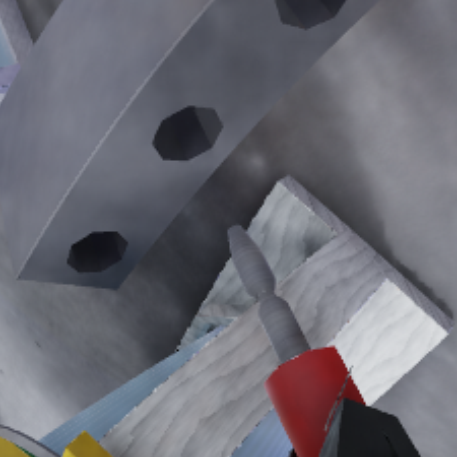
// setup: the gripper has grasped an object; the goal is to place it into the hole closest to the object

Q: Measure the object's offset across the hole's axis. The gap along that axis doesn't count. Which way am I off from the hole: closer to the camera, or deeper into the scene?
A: Deeper into the scene.
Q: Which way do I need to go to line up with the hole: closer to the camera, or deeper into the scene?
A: Closer to the camera.
